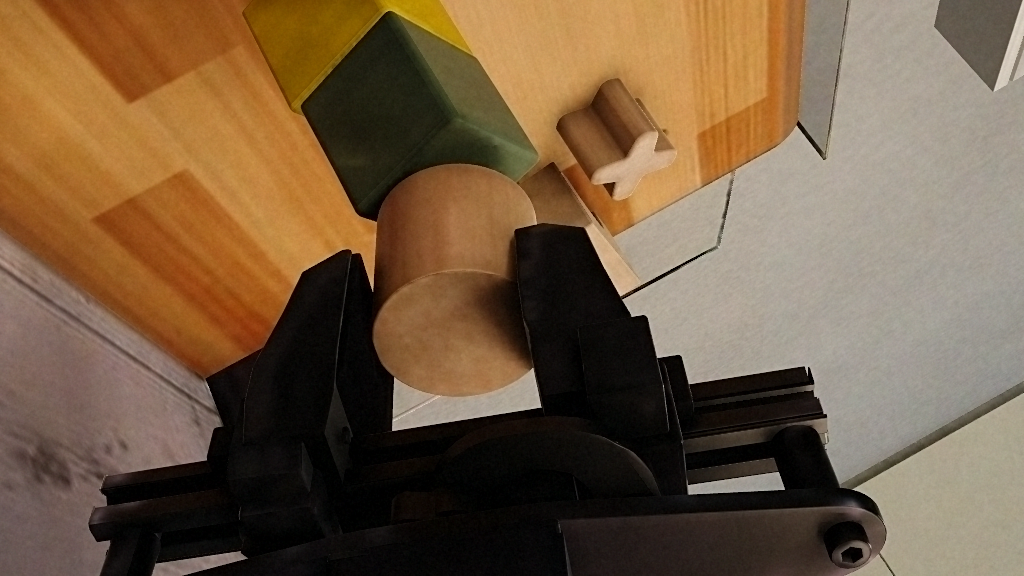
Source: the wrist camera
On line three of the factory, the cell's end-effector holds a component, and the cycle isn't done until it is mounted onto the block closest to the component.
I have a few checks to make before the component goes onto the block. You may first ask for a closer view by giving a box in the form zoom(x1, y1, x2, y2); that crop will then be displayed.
zoom(200, 80, 550, 430)
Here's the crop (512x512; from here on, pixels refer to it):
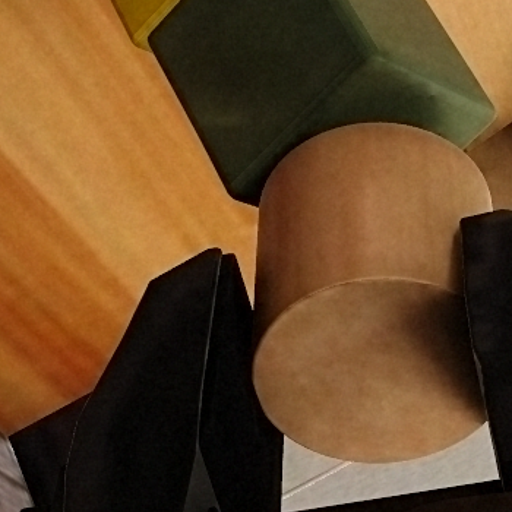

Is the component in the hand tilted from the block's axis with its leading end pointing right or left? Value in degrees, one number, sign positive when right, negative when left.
17

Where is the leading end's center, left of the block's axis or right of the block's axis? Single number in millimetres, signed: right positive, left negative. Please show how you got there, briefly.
Leading end at x=375, y=215, block at x=370, y=158
Gap along the axis ≈ 8.0 mm
Pushed straight on, it lands at x=348, y=167
Its miss has a component of 23.3 px left
Scale that way ≈ 8.02 px/mm
Offset = 23.3 / 8.02 = 2.9 mm
So: -2.9

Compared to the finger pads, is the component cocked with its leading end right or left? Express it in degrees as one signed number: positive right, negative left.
0

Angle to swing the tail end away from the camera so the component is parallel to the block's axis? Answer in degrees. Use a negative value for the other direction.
24

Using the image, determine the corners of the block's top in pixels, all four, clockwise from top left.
x=225, y=202, x=376, y=55, x=505, y=117, x=365, y=246

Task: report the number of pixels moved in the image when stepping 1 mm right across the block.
8.0

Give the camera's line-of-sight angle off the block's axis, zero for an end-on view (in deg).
57 deg

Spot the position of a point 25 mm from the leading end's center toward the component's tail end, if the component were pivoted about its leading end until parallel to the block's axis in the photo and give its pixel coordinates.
x=467, y=377
